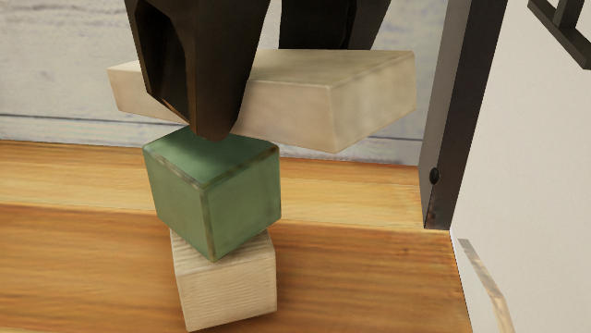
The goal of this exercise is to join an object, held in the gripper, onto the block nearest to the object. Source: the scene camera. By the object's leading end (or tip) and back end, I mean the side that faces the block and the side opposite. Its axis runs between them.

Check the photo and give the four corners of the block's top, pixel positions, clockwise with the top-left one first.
[138, 145], [217, 109], [282, 144], [201, 190]
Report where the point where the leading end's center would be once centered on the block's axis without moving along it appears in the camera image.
[205, 106]
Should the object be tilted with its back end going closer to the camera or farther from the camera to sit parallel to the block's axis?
closer
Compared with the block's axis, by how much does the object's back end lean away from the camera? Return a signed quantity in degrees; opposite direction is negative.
+15
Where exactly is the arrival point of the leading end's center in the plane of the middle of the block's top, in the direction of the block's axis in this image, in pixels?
[246, 149]
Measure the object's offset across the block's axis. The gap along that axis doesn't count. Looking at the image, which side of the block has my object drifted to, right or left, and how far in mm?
Right, 10.3 mm
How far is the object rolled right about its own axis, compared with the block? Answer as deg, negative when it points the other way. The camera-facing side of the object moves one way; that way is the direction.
+1
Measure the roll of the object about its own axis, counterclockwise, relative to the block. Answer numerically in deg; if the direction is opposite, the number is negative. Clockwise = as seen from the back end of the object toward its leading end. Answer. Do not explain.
+1
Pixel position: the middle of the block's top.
[210, 144]
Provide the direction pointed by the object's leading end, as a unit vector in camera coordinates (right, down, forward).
[0.14, 0.92, 0.38]
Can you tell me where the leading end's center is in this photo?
[244, 110]
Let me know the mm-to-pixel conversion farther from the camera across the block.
1.9
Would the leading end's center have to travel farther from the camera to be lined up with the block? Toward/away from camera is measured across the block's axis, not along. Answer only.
yes
